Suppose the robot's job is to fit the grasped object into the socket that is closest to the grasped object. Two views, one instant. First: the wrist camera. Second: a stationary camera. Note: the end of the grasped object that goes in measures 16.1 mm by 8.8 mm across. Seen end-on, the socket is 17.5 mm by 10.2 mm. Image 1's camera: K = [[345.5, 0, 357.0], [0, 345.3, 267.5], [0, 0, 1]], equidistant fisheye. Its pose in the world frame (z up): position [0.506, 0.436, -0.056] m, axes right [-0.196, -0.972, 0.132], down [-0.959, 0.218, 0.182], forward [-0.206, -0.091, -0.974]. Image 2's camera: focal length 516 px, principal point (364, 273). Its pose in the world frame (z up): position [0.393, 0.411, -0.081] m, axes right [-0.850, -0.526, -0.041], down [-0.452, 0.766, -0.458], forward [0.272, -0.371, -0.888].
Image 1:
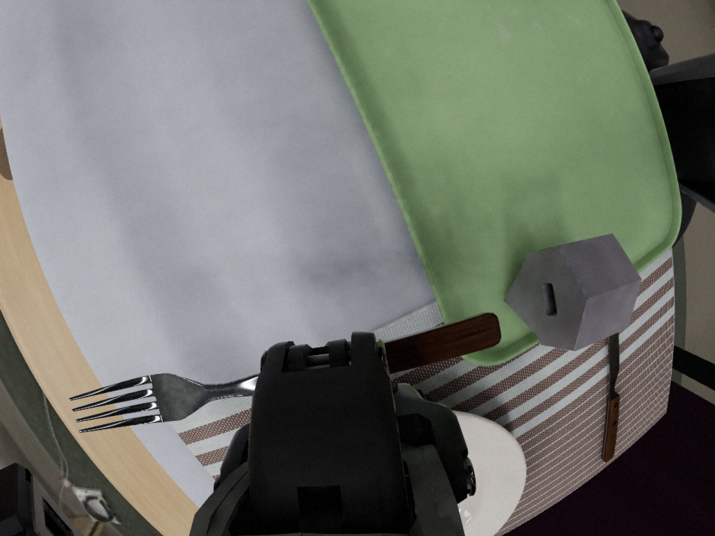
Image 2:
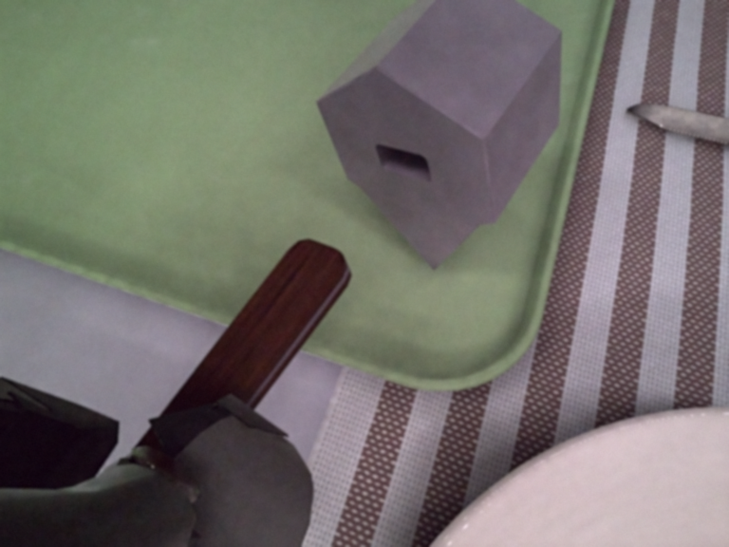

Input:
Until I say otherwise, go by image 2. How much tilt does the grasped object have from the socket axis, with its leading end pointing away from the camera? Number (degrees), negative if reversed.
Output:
0.6
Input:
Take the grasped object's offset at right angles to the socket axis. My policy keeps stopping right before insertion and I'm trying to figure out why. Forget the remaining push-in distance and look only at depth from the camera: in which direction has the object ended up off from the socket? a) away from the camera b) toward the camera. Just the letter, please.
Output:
b
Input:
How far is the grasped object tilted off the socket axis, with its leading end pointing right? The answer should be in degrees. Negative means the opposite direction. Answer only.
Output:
-1.1
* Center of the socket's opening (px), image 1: (549, 299)
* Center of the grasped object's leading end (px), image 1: (496, 326)
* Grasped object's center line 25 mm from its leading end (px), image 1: (448, 340)
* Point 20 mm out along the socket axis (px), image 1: (519, 308)
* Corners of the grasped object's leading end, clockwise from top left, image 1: (490, 312), (498, 312), (503, 341), (495, 339)
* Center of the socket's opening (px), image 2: (403, 162)
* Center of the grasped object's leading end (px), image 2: (329, 252)
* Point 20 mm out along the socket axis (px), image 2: (363, 213)
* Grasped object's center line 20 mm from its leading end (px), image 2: (280, 317)
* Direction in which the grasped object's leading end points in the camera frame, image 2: [0.54, -0.76, 0.37]
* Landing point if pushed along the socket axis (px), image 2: (411, 148)
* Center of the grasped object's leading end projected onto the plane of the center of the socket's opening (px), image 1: (558, 307)
